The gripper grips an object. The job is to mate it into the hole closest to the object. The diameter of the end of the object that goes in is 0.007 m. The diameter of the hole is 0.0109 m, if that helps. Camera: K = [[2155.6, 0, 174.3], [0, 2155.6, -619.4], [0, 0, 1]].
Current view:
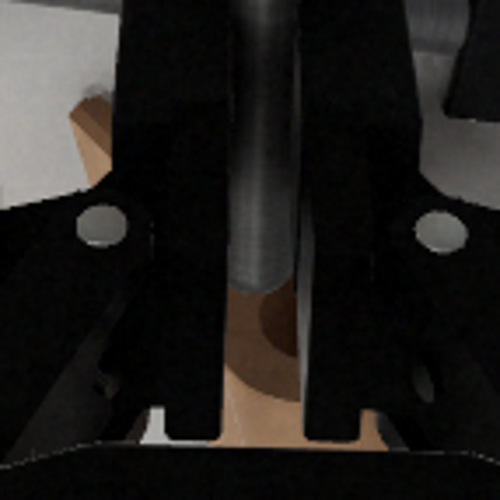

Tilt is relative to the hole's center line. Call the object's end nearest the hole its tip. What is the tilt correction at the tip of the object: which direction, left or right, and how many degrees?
Right, 13°

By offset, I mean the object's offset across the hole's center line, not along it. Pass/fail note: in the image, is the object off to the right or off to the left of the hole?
Off to the left

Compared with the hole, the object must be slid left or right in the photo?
Right

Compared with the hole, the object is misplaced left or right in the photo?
Left

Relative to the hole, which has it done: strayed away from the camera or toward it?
toward

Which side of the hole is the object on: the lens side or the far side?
the lens side

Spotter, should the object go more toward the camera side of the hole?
No
